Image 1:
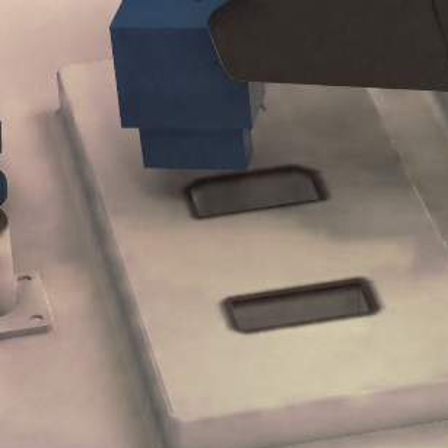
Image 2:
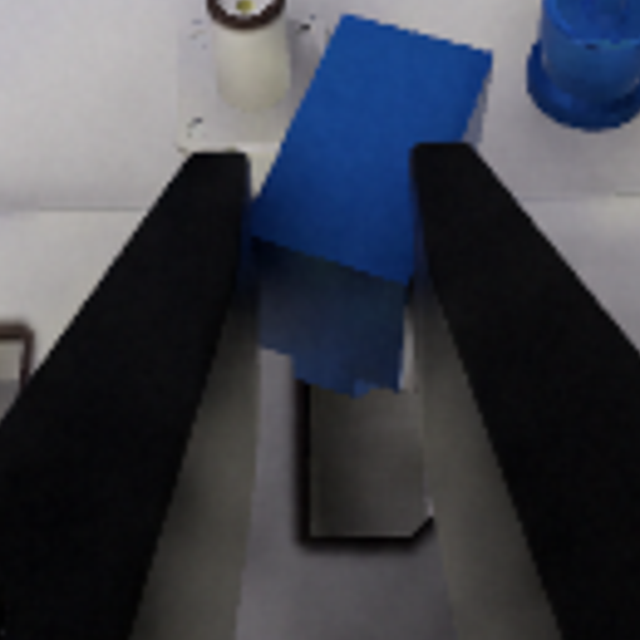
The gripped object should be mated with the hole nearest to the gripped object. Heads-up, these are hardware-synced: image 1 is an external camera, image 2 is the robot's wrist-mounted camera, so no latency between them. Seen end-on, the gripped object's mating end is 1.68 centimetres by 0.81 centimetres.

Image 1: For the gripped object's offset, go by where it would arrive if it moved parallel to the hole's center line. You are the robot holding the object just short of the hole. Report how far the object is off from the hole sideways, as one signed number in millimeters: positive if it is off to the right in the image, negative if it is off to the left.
-8.2 mm
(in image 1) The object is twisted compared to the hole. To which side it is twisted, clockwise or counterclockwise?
Clockwise
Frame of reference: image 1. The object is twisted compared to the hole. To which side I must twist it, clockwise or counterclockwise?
Counterclockwise
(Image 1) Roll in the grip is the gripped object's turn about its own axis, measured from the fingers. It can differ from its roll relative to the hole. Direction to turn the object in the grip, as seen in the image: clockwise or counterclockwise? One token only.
counterclockwise
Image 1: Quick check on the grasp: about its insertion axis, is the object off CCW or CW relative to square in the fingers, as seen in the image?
CW
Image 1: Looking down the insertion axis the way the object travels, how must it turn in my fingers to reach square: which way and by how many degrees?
Counterclockwise, 21.7 degrees
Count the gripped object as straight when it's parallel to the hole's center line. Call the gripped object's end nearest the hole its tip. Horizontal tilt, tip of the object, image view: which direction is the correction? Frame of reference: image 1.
Left
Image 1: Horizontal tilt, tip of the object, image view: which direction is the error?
Right
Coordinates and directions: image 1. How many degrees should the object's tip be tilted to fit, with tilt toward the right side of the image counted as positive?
-1.7°
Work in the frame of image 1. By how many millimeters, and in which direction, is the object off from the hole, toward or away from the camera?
1.2 mm toward the camera
